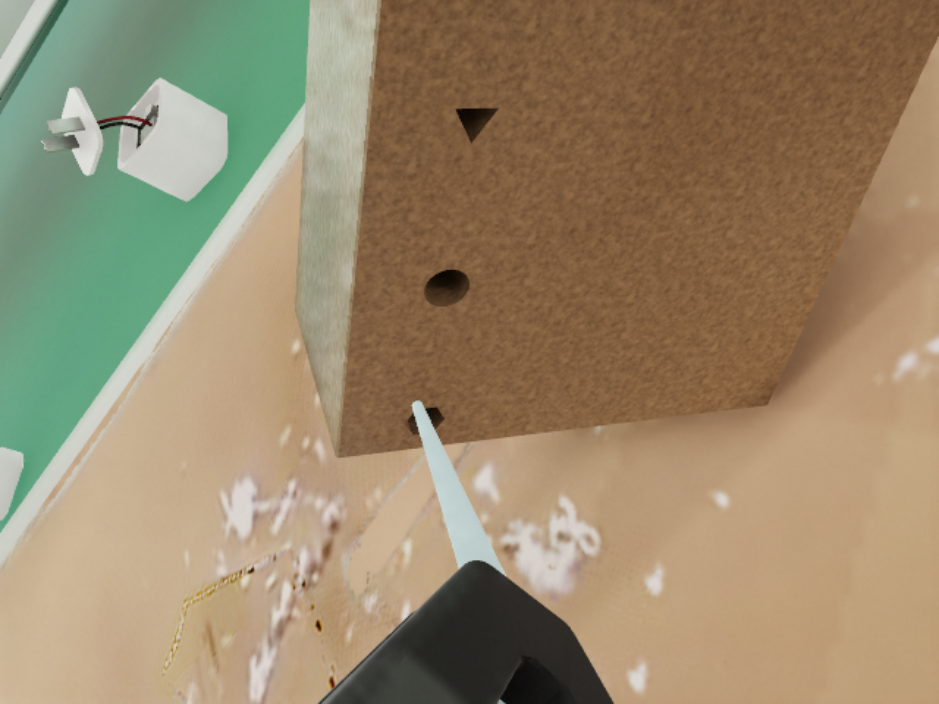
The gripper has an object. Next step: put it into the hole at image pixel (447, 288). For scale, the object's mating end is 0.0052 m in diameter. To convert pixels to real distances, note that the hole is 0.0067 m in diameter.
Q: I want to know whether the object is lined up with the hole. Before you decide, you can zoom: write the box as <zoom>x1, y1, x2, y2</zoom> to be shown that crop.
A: <zoom>200, 260, 580, 640</zoom>
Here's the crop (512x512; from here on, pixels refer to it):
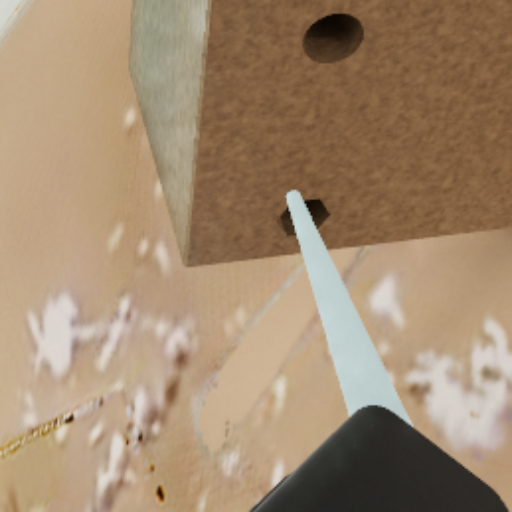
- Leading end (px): [292, 195]
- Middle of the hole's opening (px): [333, 38]
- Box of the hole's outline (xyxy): [302, 13, 364, 63]
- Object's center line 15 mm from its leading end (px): [335, 306]
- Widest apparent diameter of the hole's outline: 64 px
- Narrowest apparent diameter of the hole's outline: 47 px
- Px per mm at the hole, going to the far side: 7.0
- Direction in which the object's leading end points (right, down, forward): [-0.30, -0.65, 0.70]
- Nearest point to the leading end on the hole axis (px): [373, 129]
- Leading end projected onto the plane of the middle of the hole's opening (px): [258, 102]
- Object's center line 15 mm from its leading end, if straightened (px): [334, 308]
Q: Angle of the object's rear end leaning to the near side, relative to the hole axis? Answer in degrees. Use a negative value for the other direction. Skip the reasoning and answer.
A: 1
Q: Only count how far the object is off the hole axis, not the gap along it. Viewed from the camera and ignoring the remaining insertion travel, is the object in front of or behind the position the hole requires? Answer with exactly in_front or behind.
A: behind
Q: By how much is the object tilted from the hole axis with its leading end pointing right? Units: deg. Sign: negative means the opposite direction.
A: -1
